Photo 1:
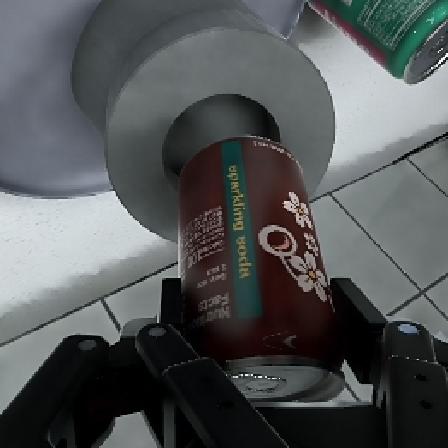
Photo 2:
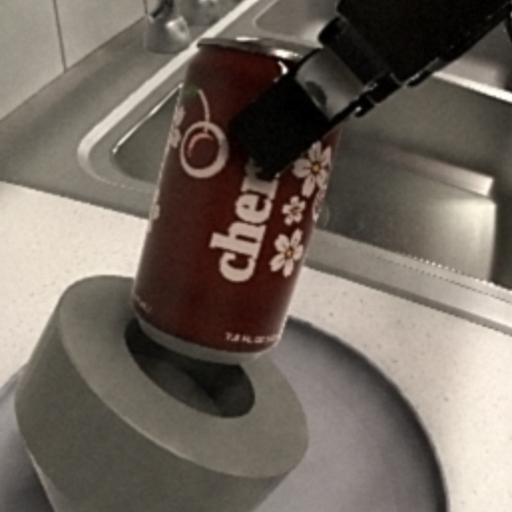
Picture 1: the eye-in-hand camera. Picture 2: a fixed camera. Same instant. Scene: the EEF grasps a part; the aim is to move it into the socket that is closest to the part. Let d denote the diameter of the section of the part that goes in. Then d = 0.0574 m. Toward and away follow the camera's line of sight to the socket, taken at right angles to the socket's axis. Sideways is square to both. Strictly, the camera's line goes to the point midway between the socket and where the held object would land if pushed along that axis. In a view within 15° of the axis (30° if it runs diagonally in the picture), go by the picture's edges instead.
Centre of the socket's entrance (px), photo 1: [222, 154]
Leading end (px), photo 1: [237, 172]
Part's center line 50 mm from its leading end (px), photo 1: [247, 260]
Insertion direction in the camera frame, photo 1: [-0.11, -0.61, 0.79]
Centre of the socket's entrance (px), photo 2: [191, 362]
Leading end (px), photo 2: [199, 337]
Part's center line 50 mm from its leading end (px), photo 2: [235, 208]
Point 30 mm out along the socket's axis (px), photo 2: [232, 303]
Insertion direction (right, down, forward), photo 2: [-0.46, 0.75, 0.48]
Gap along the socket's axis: 1.35 cm
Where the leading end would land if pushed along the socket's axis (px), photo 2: [181, 363]
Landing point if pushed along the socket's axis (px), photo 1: [232, 160]

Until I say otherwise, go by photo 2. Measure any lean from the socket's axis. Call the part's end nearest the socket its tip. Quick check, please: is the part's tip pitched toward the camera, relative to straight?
Yes

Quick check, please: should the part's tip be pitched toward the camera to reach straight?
No

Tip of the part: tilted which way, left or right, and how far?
17° to the right

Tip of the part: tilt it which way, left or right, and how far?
17° to the left

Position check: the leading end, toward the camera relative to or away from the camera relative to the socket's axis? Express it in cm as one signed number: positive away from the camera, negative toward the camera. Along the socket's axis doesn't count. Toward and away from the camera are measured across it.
-0.54

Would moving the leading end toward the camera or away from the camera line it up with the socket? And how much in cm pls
Away, 0.54 cm

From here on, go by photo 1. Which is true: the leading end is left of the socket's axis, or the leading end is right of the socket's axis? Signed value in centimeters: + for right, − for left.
0.36

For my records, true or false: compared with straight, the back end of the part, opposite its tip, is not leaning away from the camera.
False

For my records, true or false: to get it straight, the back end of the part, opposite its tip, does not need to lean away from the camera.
True
